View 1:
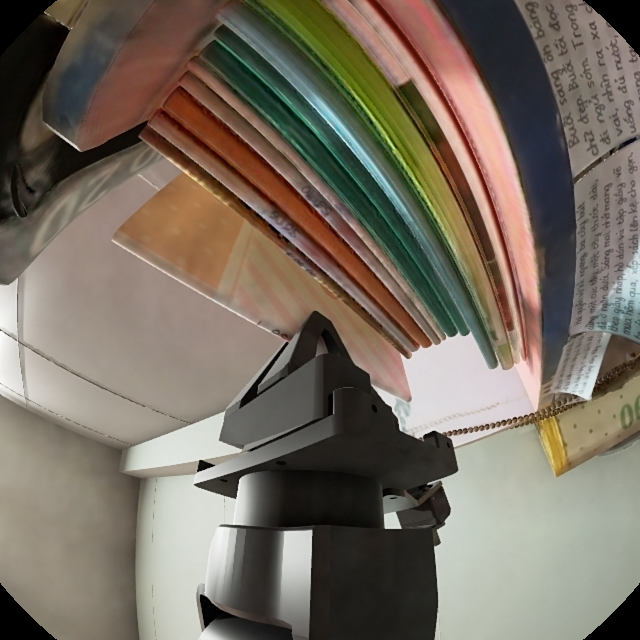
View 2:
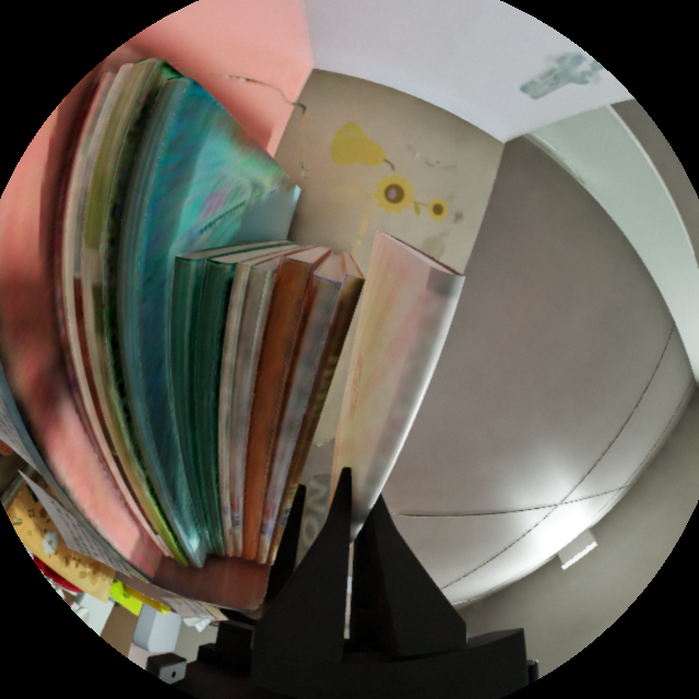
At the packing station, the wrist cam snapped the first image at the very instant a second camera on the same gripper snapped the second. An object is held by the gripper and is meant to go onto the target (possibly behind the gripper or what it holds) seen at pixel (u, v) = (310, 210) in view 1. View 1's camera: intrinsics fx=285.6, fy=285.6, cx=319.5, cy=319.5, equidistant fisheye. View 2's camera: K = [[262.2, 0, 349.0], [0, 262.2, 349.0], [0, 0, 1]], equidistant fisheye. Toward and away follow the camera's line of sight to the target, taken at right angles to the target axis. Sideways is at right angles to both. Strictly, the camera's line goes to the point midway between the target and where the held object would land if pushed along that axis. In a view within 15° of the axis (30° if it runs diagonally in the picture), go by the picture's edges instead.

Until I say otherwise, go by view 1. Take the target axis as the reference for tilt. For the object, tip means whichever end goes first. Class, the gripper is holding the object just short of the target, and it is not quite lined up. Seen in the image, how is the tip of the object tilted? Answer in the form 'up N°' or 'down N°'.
up 9°
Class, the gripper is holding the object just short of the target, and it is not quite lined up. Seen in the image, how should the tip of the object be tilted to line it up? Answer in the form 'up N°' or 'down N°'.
down 9°
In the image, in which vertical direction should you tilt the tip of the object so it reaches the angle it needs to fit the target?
Down
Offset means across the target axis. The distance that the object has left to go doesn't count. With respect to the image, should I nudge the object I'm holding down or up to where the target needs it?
up
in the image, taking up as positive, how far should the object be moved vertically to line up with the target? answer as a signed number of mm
+26.1 mm
